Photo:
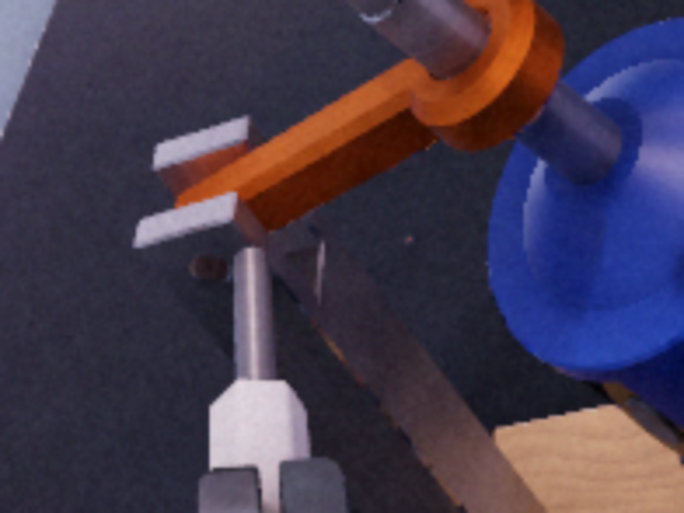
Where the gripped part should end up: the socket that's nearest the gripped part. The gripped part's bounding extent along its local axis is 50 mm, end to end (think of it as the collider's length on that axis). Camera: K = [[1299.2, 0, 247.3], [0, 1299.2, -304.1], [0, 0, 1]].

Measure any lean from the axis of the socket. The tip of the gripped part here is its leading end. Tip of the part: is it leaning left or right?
Left.
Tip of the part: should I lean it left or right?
Right.
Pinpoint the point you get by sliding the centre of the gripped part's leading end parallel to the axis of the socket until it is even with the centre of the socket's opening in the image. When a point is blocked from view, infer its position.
(253, 247)
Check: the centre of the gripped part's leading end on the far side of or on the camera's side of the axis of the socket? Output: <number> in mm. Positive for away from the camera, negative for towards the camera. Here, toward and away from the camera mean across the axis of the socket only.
-7.8
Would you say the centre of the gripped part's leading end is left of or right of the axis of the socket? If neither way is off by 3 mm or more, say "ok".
Right
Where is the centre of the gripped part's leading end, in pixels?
(251, 256)
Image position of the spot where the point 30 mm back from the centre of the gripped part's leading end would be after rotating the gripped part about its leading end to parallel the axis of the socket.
(224, 434)
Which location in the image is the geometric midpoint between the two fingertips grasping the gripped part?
(269, 510)
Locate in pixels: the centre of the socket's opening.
(211, 269)
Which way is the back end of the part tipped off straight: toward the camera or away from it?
The back end is tipped toward the camera.
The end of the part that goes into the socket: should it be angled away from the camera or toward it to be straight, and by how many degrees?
Toward the camera, 8°
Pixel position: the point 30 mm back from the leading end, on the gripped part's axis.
(258, 419)
